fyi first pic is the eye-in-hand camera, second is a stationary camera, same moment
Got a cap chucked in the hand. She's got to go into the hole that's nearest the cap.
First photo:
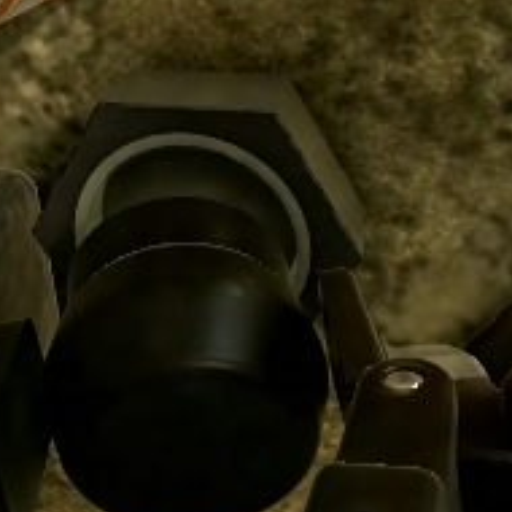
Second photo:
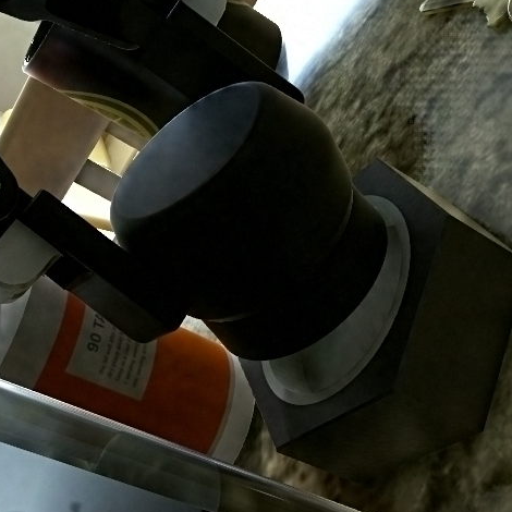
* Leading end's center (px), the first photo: (178, 285)
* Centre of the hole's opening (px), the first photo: (188, 245)
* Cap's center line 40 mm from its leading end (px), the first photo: (190, 446)
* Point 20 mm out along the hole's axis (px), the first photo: (168, 293)
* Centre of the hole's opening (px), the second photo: (328, 295)
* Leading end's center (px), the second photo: (298, 275)
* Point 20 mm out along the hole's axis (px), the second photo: (262, 262)
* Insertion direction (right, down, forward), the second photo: [0.81, 0.43, 0.39]
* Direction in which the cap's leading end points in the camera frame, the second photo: [0.60, 0.65, 0.46]
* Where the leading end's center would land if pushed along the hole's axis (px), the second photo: (336, 295)
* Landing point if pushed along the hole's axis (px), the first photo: (189, 258)
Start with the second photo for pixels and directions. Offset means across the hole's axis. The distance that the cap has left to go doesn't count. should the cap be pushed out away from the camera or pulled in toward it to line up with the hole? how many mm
pushed out away from the camera, 3 mm
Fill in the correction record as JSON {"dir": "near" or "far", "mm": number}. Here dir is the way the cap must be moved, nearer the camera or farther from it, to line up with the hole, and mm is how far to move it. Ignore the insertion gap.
{"dir": "far", "mm": 3}
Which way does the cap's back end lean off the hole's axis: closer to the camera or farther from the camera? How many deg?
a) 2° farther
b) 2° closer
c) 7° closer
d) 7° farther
c
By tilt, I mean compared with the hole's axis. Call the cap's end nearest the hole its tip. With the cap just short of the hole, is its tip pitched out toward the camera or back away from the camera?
Back away from the camera
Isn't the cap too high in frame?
Yes
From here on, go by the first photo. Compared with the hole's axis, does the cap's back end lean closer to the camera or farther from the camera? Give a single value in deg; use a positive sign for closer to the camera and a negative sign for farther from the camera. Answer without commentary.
-4
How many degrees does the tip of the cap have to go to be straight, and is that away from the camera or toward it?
4°, away from the camera
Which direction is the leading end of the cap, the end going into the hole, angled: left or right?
left
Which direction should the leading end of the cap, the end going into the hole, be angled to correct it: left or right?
right
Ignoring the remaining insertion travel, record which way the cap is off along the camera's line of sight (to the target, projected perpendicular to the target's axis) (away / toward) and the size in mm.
Away, 3 mm
